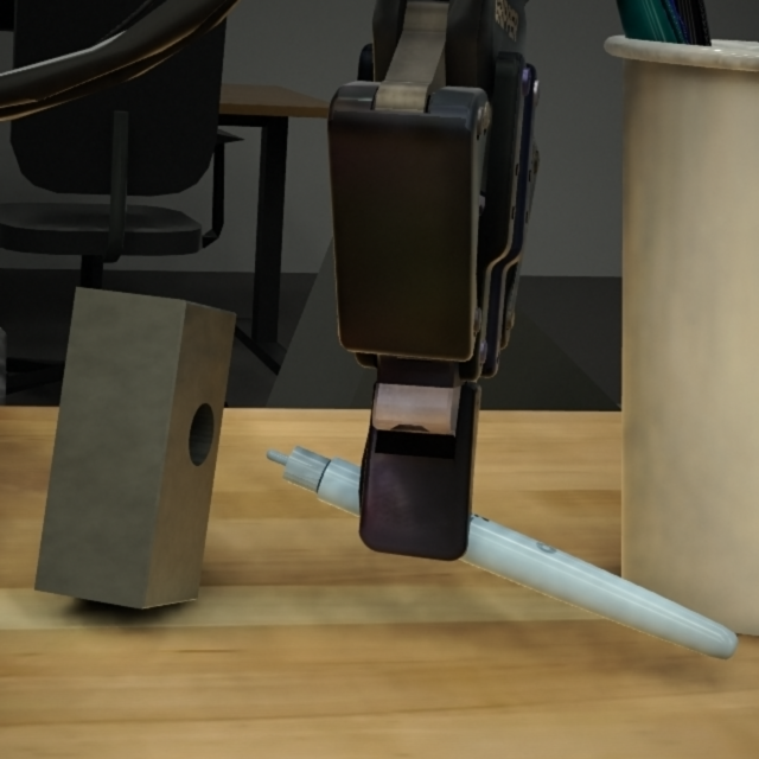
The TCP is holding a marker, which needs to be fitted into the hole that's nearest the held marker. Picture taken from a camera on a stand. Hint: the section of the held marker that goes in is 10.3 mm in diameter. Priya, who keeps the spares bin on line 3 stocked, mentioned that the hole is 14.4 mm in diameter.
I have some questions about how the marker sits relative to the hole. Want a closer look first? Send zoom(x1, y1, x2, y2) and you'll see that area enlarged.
zoom(130, 330, 360, 560)
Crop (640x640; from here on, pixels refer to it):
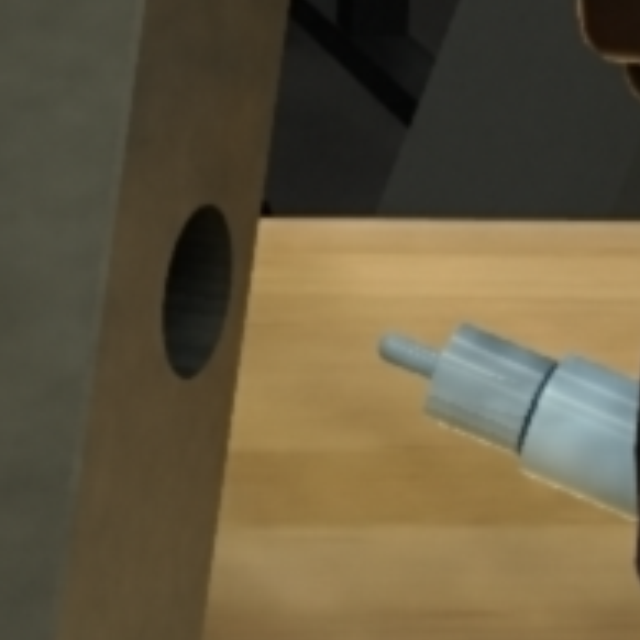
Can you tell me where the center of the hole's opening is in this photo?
(197, 291)
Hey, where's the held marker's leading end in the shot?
(379, 342)
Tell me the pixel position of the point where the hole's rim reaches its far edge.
(230, 296)
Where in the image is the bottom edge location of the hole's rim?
(184, 379)
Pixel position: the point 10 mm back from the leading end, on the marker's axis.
(491, 390)
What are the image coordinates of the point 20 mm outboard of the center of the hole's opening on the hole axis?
(427, 325)
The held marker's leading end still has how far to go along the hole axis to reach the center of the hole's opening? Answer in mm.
16 mm
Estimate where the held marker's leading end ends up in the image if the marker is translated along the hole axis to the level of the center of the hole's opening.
(194, 315)
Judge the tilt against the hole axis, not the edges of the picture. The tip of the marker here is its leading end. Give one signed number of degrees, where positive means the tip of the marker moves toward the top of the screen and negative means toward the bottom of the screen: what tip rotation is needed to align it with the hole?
-14
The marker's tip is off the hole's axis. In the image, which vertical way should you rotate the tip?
Down
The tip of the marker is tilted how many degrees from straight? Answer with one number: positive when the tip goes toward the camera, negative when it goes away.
+7°
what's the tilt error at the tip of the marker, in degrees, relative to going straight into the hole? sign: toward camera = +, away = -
+7°
